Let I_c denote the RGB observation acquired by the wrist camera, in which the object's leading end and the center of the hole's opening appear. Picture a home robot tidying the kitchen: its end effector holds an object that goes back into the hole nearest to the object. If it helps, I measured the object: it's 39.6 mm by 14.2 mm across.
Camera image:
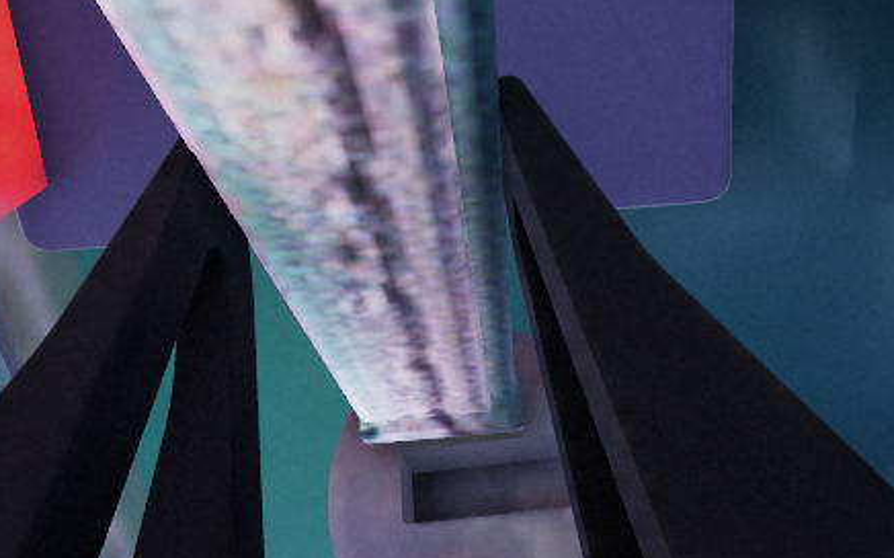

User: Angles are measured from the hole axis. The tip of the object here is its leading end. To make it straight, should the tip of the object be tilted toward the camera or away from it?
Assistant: The tip should be tilted 3° toward the camera.

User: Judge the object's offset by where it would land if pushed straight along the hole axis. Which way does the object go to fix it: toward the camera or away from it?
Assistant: Toward the camera, 16.5 mm.

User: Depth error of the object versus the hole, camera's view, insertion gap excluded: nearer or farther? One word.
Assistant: farther

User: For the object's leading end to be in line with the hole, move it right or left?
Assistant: Right

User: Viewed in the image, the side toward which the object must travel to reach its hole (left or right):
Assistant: Right

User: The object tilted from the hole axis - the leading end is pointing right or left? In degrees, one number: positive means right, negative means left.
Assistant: -1

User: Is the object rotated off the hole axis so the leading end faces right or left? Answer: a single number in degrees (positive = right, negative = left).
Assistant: -1

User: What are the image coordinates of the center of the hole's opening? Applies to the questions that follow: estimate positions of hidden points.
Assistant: (485, 477)

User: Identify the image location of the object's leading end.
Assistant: (441, 409)

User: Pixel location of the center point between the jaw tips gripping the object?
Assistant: (356, 126)

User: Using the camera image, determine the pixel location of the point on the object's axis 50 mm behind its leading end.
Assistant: (413, 323)

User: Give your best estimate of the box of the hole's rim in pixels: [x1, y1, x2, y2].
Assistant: [399, 432, 580, 524]

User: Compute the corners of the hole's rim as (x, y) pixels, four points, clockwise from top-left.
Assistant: (399, 451), (564, 432), (580, 506), (402, 524)

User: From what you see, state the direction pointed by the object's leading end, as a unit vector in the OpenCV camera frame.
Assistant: [0.15, 0.63, 0.76]

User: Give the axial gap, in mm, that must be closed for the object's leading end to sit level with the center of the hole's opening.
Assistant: 7.4 mm

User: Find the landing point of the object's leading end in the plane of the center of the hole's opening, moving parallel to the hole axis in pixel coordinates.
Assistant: (445, 420)
